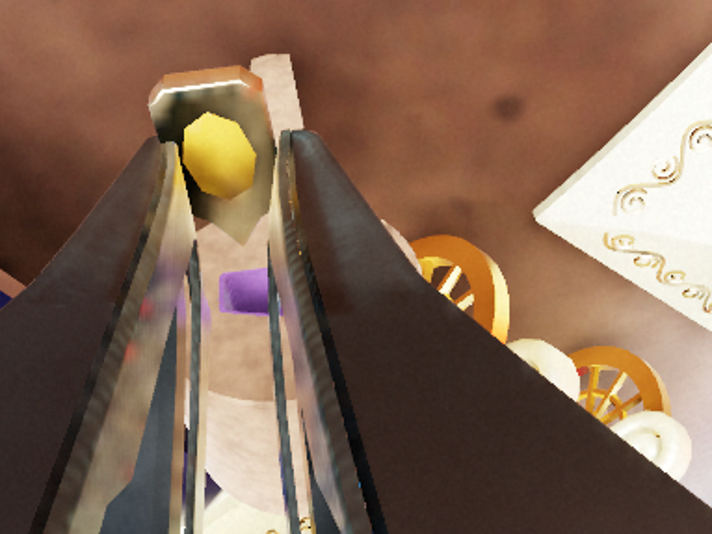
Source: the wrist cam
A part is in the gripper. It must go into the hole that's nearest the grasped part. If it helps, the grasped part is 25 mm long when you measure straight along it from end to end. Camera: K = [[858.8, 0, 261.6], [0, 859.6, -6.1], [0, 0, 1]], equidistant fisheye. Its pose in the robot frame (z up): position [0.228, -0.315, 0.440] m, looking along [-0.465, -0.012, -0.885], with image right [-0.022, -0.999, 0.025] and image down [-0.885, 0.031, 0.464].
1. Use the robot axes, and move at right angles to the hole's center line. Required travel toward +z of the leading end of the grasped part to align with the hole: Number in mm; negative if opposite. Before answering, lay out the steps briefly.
Move to the right ≈ 3.5 mm, along [0.14, -0.98, -0.14]
Move away from the viewer ≈ 12.3 mm, along [-0.02, 0.13, -0.99]
z: 3.5 × -0.14 + 12.3 × -0.99 = -12.7 mm
Answer: -12.7
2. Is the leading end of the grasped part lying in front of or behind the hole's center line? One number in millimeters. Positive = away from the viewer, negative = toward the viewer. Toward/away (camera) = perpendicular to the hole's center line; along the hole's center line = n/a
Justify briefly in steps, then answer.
Leading end at [244, 240], hole at [282, 290]
Gap along the axis ≈ 23.4 mm
Pushed straight in, it lands at [273, 357]
Its miss has a component of 63.9 px toward the viewer
Scale that way ≈ 5.19 px/mm
Offset = 63.9 / 5.19 = 12.3 mm
Answer: -12.3
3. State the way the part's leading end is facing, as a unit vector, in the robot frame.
[-0.99, -0.14, -0.06]
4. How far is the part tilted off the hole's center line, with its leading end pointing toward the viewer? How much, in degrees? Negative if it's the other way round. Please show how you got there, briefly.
If it were straight, the part would be seen about 47° from end-on
It's seen about 43° from end-on
Its back end leans 47 - 43 = 4° toward the viewer, so its leading end points away from the viewer
Answer: -4
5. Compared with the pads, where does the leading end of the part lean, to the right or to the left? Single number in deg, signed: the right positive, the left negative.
+7
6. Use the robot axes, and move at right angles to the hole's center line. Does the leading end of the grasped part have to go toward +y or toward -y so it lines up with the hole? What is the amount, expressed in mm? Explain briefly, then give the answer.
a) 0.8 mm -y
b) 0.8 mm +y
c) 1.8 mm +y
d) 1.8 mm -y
Move to the right ≈ 3.5 mm, along [0.14, -0.98, -0.14]
Move away from the viewer ≈ 12.3 mm, along [-0.02, 0.13, -0.99]
y: 3.5 × -0.98 + 12.3 × 0.13 = -1.8 mm
Answer: d
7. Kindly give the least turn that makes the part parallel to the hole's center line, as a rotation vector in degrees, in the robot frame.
[0, 3, 0]
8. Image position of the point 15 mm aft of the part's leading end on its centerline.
[220, 149]
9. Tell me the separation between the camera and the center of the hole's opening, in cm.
13.0 cm
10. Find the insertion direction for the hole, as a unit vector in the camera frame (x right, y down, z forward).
[0.16, 0.87, 0.46]
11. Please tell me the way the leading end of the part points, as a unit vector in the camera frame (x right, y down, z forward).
[0.16, 0.84, 0.51]
